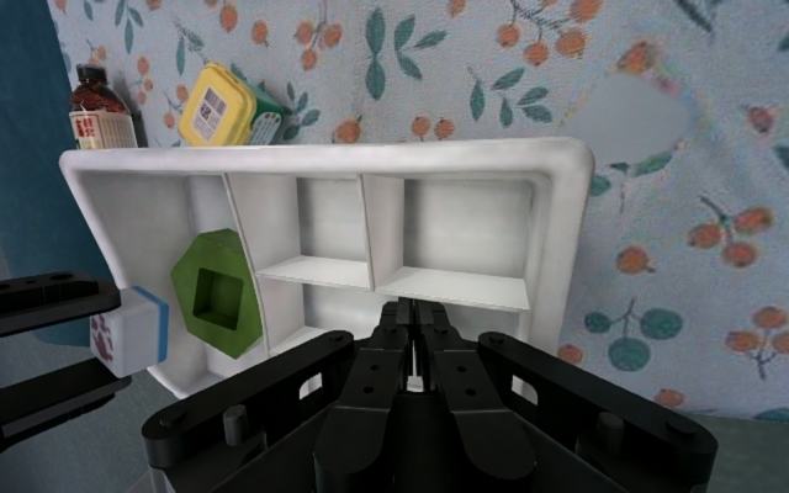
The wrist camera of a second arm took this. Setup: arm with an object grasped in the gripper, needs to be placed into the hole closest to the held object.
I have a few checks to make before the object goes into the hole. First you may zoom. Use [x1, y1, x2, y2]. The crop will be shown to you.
[50, 180, 300, 430]
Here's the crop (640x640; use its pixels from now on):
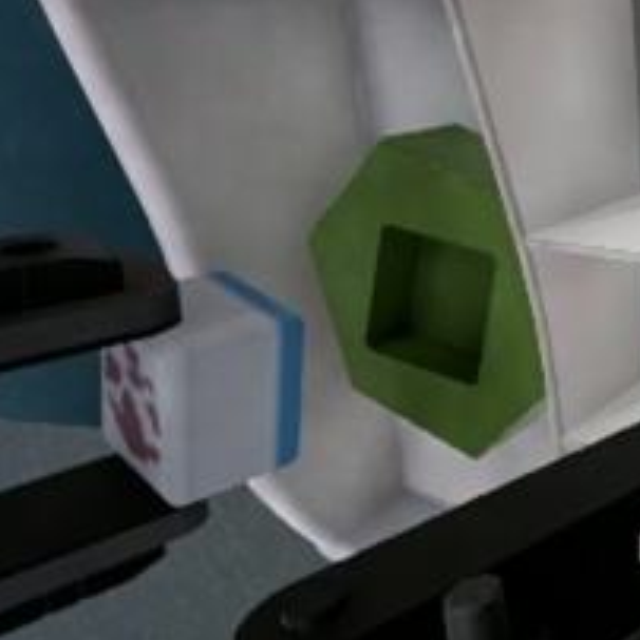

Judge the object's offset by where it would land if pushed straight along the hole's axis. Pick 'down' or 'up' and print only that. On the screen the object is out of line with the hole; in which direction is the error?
up

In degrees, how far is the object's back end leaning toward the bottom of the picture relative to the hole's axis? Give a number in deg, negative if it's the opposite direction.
-6.6

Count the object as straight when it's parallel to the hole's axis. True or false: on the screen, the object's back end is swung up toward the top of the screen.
True

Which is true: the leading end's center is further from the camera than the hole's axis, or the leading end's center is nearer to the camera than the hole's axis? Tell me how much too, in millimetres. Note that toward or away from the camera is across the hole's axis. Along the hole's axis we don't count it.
further, 3 mm

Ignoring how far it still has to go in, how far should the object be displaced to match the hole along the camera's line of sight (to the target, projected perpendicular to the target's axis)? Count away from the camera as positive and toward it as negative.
-3 mm

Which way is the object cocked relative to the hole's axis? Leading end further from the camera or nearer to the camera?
nearer

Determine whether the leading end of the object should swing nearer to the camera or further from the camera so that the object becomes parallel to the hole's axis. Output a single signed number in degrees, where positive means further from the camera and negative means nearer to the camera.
10.2
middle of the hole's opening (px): [427, 304]
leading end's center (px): [264, 361]
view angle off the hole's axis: 52.6°
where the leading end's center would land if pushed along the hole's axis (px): [416, 300]
